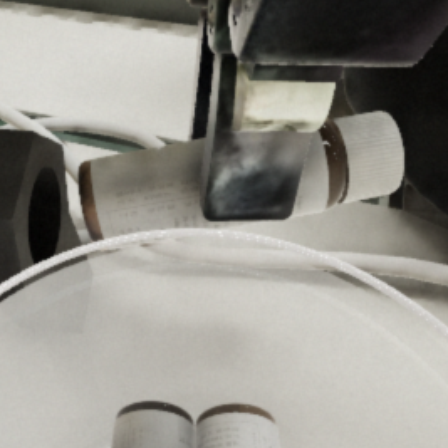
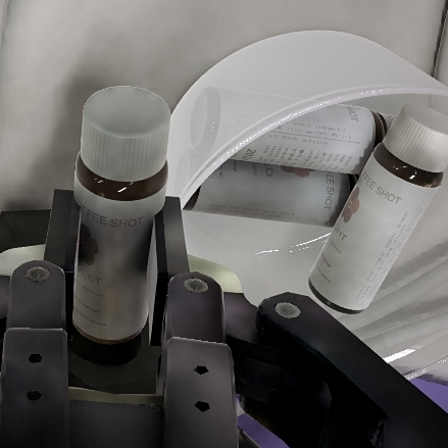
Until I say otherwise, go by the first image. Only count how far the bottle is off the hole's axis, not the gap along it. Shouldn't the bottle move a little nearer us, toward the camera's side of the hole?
No

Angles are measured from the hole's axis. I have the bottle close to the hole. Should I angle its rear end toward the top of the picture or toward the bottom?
Bottom

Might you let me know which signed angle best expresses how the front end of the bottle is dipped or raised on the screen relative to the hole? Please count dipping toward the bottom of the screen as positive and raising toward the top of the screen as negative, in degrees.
+14°

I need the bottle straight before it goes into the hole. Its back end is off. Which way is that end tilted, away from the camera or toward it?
Away from the camera.

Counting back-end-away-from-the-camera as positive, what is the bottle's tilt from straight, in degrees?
4 degrees

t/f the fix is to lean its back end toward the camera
true

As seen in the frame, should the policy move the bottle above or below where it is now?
Below
